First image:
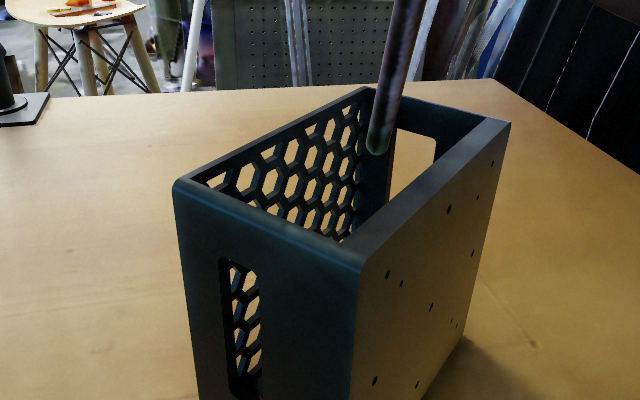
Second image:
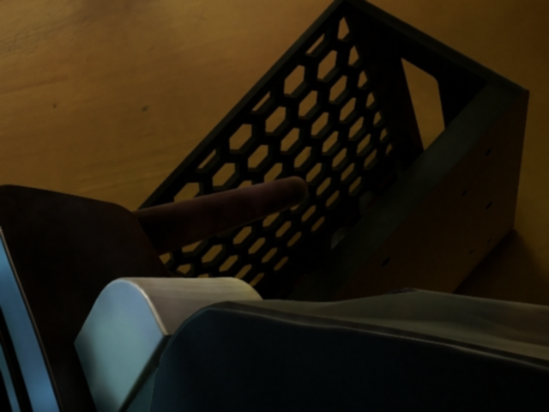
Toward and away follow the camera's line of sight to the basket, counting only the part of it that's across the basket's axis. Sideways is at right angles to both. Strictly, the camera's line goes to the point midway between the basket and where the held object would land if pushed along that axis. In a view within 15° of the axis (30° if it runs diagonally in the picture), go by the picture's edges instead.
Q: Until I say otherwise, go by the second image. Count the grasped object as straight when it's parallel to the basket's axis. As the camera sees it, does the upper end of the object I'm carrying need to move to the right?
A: Yes
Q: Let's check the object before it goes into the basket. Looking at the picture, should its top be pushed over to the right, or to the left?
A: Right
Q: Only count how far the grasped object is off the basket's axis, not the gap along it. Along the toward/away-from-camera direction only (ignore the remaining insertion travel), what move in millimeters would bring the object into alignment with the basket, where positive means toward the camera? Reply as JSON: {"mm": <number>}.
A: {"mm": -10.2}
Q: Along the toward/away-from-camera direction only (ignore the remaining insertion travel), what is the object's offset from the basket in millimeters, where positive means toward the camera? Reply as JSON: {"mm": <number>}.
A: {"mm": 10.2}
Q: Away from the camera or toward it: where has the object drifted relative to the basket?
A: Toward it
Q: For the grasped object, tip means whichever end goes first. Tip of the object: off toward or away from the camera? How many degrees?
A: Away, 21°
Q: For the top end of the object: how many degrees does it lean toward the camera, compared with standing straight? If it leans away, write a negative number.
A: +21°
